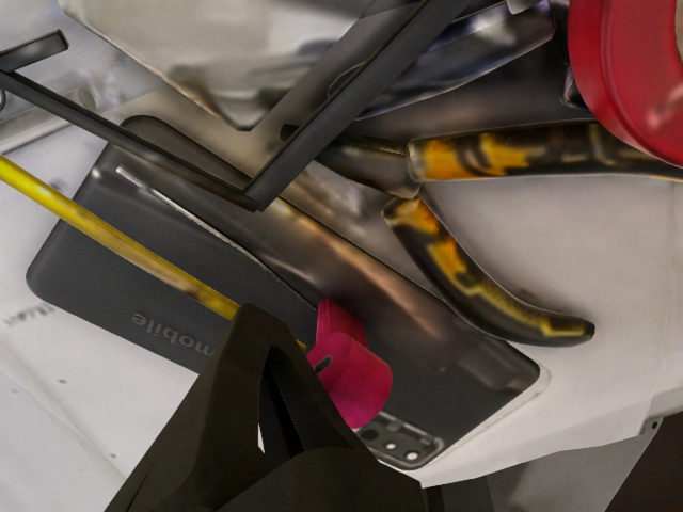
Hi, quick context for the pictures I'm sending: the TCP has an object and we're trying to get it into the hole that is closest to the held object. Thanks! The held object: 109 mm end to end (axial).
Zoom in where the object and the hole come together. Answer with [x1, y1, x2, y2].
[260, 320, 370, 430]
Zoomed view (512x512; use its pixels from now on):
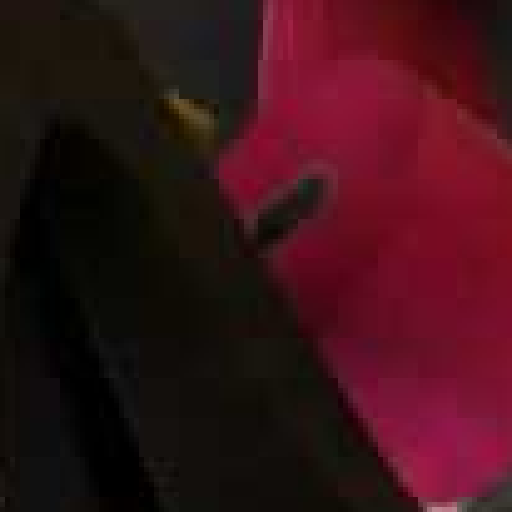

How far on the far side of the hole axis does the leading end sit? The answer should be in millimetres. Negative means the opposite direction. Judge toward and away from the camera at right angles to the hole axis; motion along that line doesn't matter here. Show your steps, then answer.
Leading end at (188, 150), hole at (289, 212)
Gap along the axis ≈ 8.2 mm
Pushed straight in, it lands at (286, 217)
Its miss has a component of 0.0 px to the far side
Scale that way ≈ 8.25 px/mm
Offset = 0.0 / 8.25 = 0.0 mm
=> 0.0

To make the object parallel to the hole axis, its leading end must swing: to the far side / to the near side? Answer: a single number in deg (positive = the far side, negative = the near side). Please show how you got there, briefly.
If it were straight, the object would be seen about 62° from end-on
It's seen about 60° from end-on
Its back end leans 62 - 60 = 2° to the near side, so its leading end points to the far side
=> -2

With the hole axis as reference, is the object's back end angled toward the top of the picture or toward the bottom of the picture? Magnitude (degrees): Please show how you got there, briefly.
Leading end at (188, 150)
10 mm back along its center line: (61, 71)
If it were straight, that would be at (62, 65)
The difference has a component of 6.0 px toward the bottom of the picture
At about 17.45 px/mm, that's 6.0 / 17.45 = 0.3 mm
Its back end leans asin(0.3 / 10) = 2° that way, so its leading end points toward the top of the picture
=> Down, 2°

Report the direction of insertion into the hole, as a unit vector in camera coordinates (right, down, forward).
[0.70, 0.56, 0.43]

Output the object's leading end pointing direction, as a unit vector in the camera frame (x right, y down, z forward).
[0.71, 0.53, 0.47]

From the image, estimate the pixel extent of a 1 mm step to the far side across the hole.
8.3

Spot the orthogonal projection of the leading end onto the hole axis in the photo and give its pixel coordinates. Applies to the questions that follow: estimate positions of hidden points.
(191, 145)
